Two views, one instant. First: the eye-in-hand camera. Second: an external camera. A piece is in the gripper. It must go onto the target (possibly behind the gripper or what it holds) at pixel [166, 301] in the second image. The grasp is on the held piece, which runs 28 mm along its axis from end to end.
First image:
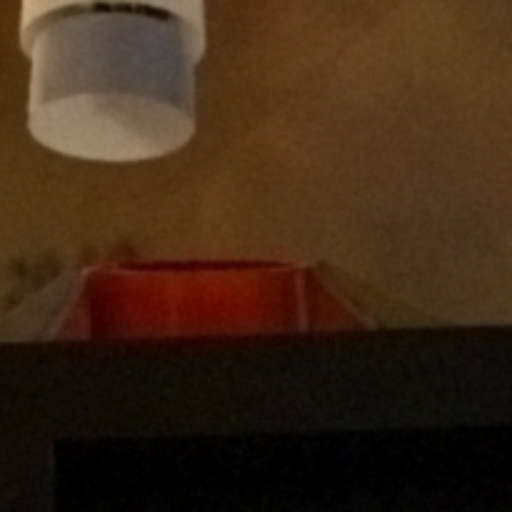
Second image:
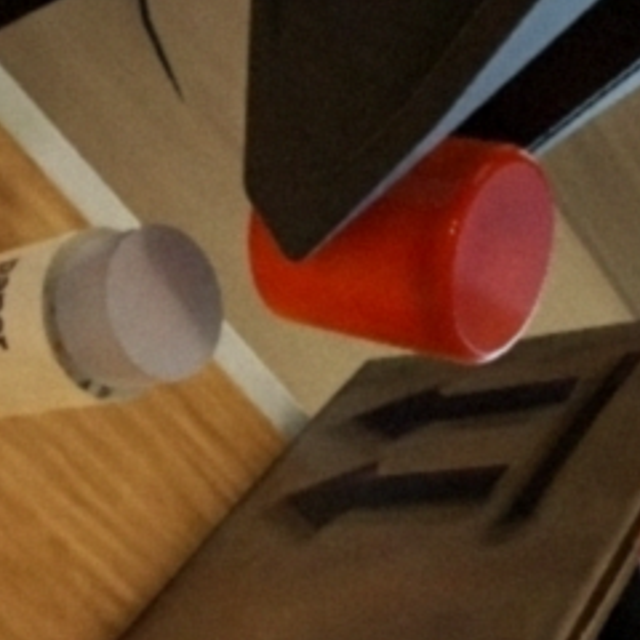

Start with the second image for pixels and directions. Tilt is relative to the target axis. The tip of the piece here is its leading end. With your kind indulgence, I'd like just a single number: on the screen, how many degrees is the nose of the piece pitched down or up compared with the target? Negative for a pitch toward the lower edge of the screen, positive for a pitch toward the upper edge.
+20°
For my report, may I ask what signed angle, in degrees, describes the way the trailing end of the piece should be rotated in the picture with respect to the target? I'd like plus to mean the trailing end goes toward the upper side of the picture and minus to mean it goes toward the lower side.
+20°
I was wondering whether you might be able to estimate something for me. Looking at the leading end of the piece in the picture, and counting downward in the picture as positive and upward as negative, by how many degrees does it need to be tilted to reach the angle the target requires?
+20°
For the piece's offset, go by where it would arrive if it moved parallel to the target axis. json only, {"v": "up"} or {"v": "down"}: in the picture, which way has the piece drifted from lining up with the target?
{"v": "up"}
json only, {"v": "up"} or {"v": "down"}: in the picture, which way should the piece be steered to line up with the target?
{"v": "down"}
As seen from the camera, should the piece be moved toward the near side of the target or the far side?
near
